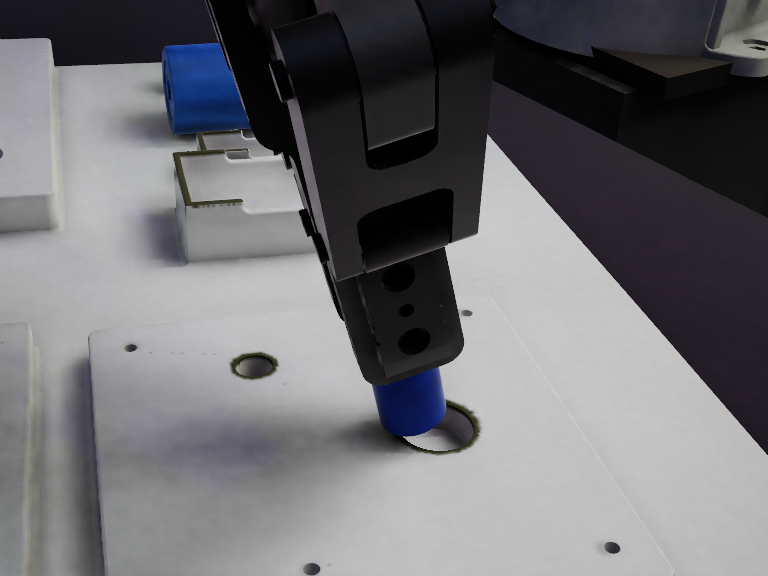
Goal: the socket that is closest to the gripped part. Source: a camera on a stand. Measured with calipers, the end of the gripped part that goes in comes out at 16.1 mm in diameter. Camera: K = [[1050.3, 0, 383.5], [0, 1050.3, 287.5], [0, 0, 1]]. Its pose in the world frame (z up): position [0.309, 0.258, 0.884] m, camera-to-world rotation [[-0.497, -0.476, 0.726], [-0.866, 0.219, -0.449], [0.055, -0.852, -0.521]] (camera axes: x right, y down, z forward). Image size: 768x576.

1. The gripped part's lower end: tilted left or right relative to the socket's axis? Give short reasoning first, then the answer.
Lower end at [413, 413]
10 mm back along its center line: [406, 382]
If it were straight, that would be at [416, 378]
The difference has a component of 9.2 px left
At about 4.43 px/mm, that's 9.2 / 4.43 = 2.1 mm
Its top leans asin(2.1 / 10) = 12° that way, so its lower end points right
So: Right
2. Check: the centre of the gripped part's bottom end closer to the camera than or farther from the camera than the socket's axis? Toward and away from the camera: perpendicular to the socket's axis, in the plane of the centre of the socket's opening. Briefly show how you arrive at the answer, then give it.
Lower end at [413, 413], socket at [435, 425]
Gap along the axis ≈ 4.7 mm
Pushed straight in, it lands at [412, 429]
Its miss has a component of 6.4 px closer to the camera
Scale that way ≈ 2.7 px/mm
Offset = 6.4 / 2.7 = 2.4 mm
So: Closer
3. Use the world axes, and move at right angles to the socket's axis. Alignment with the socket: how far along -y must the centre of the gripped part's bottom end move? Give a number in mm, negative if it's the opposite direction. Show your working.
Move right ≈ 5.4 mm, along [-0.58, -0.82, 0.00]
Move farther from the camera ≈ 2.4 mm, along [0.82, -0.58, 0.00]
y: 5.4 × -0.82 + 2.4 × -0.58 = -5.8 mm
So: +5.8
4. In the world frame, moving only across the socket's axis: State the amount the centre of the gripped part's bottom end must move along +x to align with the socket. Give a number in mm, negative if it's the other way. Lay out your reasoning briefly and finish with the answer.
Move right ≈ 5.4 mm, along [-0.58, -0.82, 0.00]
Move farther from the camera ≈ 2.4 mm, along [0.82, -0.58, 0.00]
x: 5.4 × -0.58 + 2.4 × 0.82 = -1.2 mm
So: -1.2
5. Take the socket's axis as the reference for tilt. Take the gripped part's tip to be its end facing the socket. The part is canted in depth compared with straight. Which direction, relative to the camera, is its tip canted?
Away from the camera
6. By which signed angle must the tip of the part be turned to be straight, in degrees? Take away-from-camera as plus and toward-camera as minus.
-8°
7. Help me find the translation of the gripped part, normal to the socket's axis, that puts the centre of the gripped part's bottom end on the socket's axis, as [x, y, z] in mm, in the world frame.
[-1.2, -5.8, 0.0]
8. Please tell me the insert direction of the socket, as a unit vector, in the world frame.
[0.00, 0.00, -1.00]
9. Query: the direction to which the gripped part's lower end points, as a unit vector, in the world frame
[0.00, -0.25, -0.97]
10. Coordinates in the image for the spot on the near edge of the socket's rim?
[433, 450]
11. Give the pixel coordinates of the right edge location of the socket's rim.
[474, 429]
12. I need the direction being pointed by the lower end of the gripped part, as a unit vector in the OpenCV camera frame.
[0.17, 0.77, 0.61]
